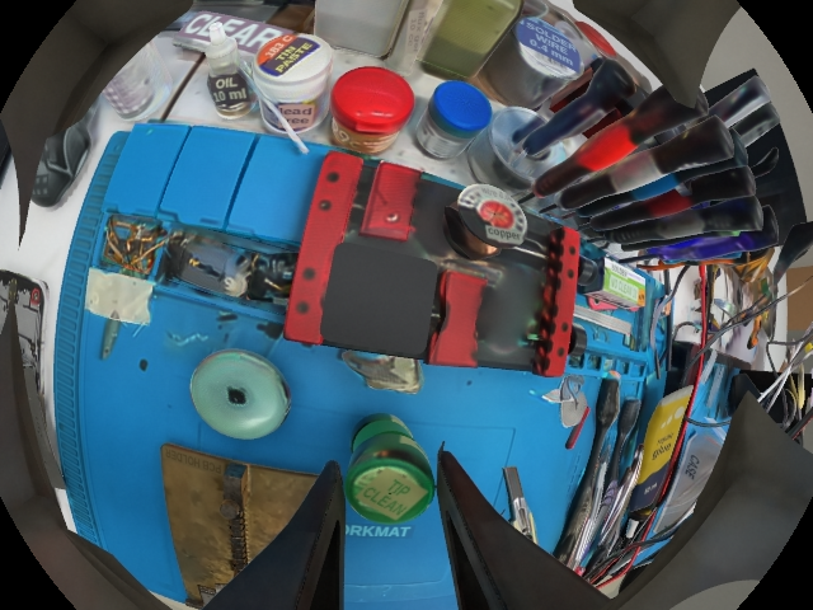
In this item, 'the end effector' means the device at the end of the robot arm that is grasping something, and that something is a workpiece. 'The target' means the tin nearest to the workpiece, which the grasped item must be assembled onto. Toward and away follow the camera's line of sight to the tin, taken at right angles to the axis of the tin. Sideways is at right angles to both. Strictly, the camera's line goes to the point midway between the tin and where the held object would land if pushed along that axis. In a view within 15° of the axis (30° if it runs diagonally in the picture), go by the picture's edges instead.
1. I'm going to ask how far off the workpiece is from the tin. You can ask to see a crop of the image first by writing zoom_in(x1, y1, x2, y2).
zoom_in(290, 380, 450, 540)
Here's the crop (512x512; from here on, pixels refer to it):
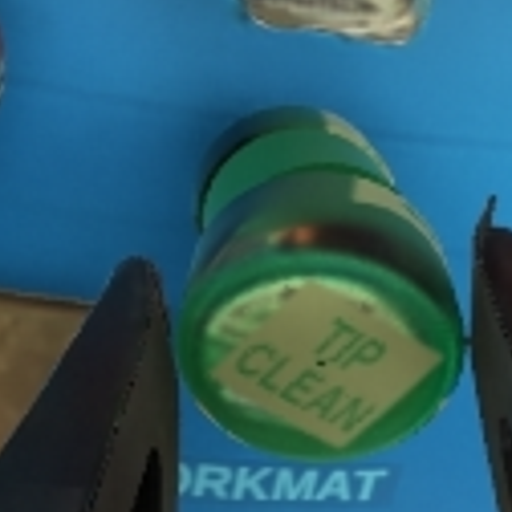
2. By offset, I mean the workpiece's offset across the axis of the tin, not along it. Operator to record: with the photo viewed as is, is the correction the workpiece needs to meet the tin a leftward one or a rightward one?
Rightward
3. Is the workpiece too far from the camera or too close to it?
Too close to the camera, by 1.9 mm.
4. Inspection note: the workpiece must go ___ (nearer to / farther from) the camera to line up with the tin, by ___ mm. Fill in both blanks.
Farther from, 1.9 mm
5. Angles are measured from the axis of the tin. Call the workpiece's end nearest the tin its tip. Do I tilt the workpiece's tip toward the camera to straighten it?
Yes.
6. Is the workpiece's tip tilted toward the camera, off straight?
No.
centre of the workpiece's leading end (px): (319, 287)
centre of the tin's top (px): (319, 257)
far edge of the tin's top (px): (358, 333)
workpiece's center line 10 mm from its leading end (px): (320, 329)
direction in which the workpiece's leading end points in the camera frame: [-0.06, 0.04, 1.00]
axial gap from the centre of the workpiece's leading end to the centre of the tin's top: 10.2 mm
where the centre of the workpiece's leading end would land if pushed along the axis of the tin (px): (301, 250)
